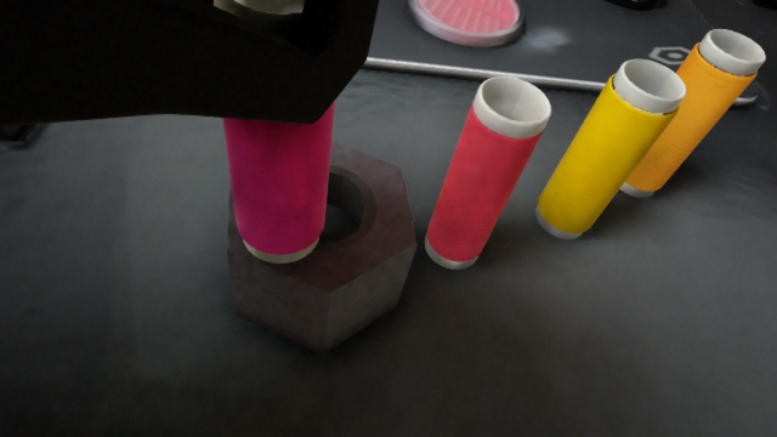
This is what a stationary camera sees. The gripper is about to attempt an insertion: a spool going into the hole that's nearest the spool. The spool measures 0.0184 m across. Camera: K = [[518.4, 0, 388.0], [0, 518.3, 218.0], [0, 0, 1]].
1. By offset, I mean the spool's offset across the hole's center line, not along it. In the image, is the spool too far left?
Yes

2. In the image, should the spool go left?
No

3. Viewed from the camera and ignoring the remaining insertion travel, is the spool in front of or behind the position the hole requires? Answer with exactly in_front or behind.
in_front

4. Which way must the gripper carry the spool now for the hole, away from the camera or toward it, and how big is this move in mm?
Away from the camera, 9.4 mm.

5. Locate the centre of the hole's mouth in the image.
[322, 204]

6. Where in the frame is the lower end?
[281, 232]

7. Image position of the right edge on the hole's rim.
[366, 206]

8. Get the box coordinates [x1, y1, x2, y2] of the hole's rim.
[276, 171, 366, 241]

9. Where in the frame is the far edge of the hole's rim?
[322, 171]

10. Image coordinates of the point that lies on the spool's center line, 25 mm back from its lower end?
[279, 152]

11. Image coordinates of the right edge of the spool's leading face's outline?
[320, 233]

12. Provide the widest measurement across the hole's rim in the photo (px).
91

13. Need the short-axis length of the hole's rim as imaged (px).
69

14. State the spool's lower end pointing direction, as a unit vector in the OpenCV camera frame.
[-0.15, 0.61, 0.77]

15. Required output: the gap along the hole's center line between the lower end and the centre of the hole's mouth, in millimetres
0.9

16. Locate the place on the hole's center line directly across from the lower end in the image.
[322, 201]

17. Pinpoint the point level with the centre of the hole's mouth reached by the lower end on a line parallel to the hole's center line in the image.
[281, 235]
